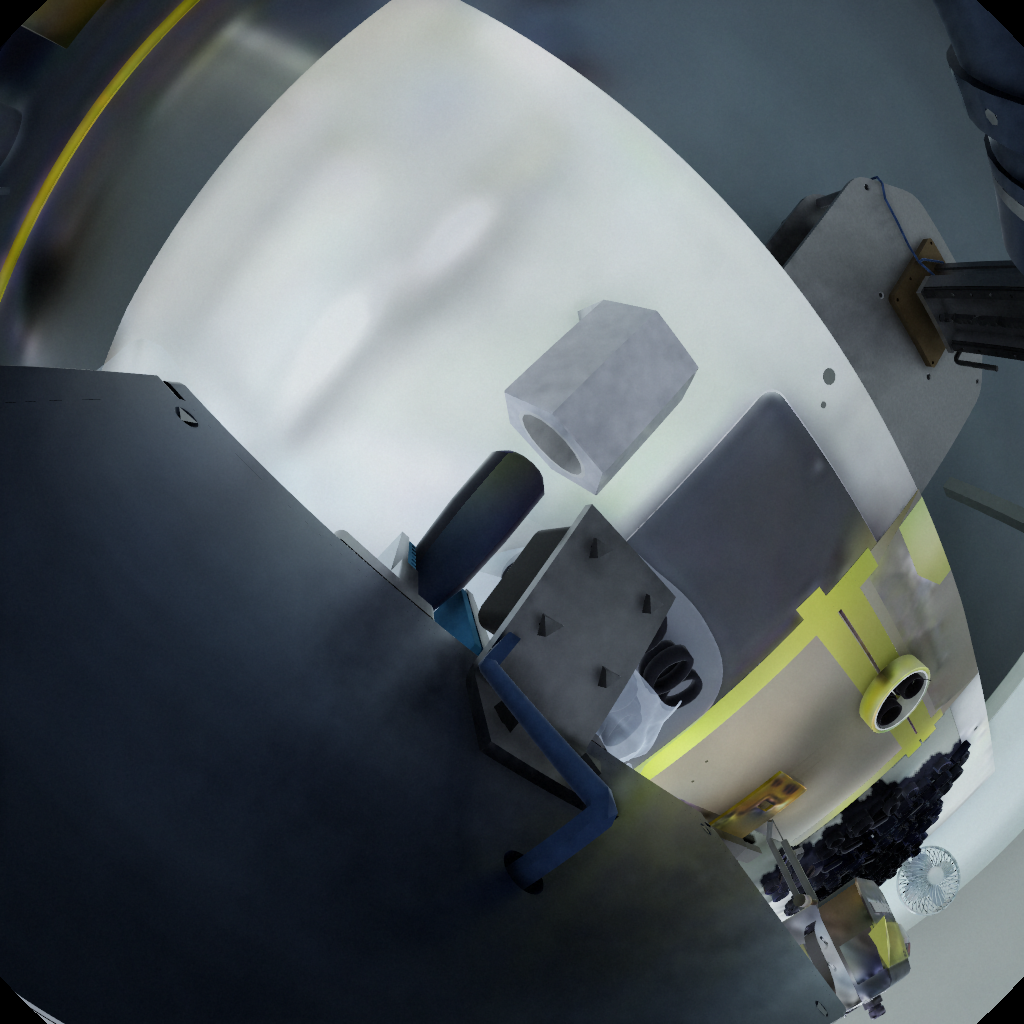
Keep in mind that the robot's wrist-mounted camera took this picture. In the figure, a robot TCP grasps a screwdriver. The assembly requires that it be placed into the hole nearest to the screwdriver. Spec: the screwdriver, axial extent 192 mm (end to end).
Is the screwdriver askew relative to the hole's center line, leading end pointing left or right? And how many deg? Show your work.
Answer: Leading end at (523, 468)
50 mm back along its center line: (446, 562)
If it were straight, that would be at (437, 557)
The difference has a component of 9.6 px right
At about 2.6 px/mm, that's 9.6 / 2.6 = 3.7 mm
Its tail end leans asin(3.7 / 50) = 4° that way, so its leading end points left
Answer: left, 4 degrees
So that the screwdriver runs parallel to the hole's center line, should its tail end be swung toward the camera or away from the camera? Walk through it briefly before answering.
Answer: If it were straight, the screwdriver would be seen about 78° from end-on
It's seen about 65° from end-on
Its tail end leans 78 - 65 = 13° toward the camera, so its leading end points away from the camera
Answer: away
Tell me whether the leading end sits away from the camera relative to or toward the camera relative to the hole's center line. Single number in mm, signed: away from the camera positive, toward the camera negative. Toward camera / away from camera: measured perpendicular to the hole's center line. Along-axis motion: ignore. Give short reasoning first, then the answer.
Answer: Leading end at (523, 468), hole at (551, 445)
Gap along the axis ≈ 13.9 mm
Pushed straight in, it lands at (546, 445)
Its miss has a component of 3.2 px away from the camera
Scale that way ≈ 0.7 px/mm
Offset = 3.2 / 0.7 = 4.6 mm
Answer: 4.6
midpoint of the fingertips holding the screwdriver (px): (423, 579)
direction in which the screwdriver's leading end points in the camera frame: [0.59, -0.73, 0.34]
